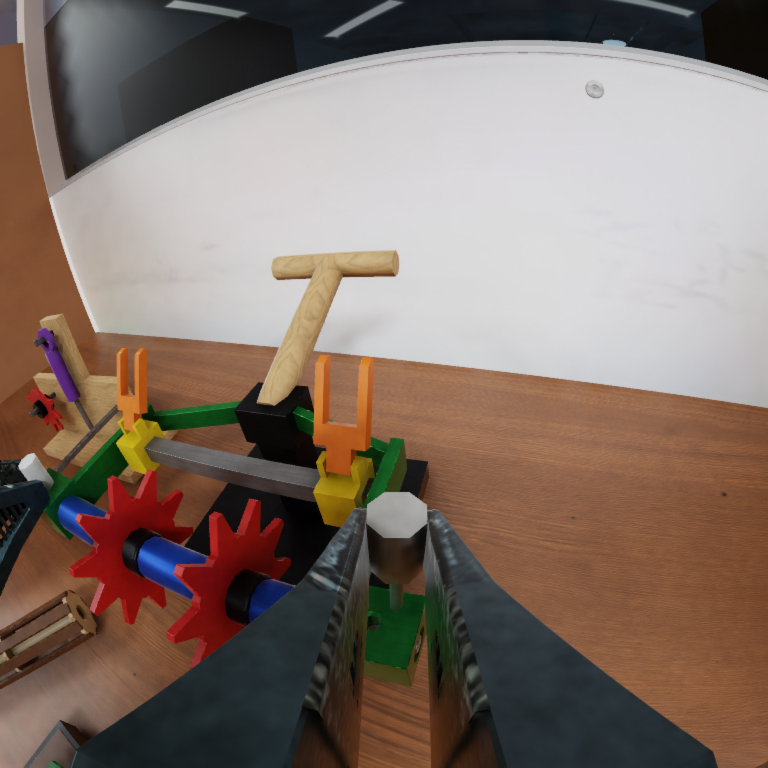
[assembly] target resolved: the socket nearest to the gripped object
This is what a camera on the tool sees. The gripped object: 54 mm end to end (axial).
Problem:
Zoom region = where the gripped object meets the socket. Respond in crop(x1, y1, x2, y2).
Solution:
crop(340, 550, 470, 680)
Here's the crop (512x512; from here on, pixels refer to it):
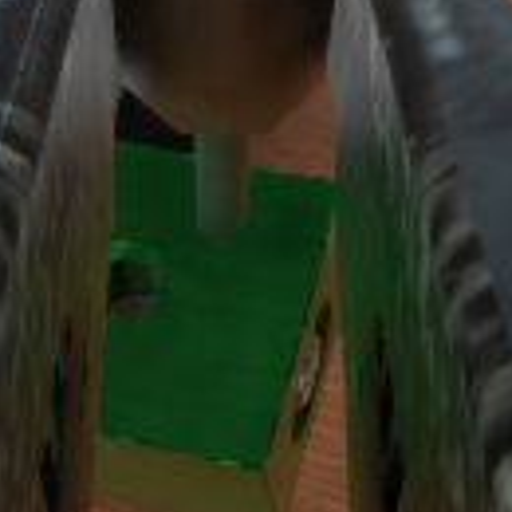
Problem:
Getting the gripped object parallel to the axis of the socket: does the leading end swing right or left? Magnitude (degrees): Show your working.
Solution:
Leading end at [222, 235]
30 mm back along its center line: [223, 63]
If it were straight, that would be at [187, 70]
The difference has a component of 37.0 px right
At about 14.34 px/mm, that's 37.0 / 14.34 = 2.6 mm
Its tail end leans asin(2.6 / 30) = 5° that way, so its leading end points left
Answer: right, 5 deg
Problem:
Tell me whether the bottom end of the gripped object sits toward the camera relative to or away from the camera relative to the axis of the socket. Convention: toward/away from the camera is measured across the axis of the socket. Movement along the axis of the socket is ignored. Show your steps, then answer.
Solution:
Leading end at [222, 235], socket at [122, 283]
Gap along the axis ≈ 2.3 mm
Pushed straight in, it lands at [224, 245]
Its miss has a component of 10.3 px away from the camera
Scale that way ≈ 10.23 px/mm
Offset = 10.3 / 10.23 = 1.0 mm
Answer: away
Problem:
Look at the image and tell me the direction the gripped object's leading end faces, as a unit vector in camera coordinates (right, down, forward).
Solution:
[0.02, 0.84, 0.55]
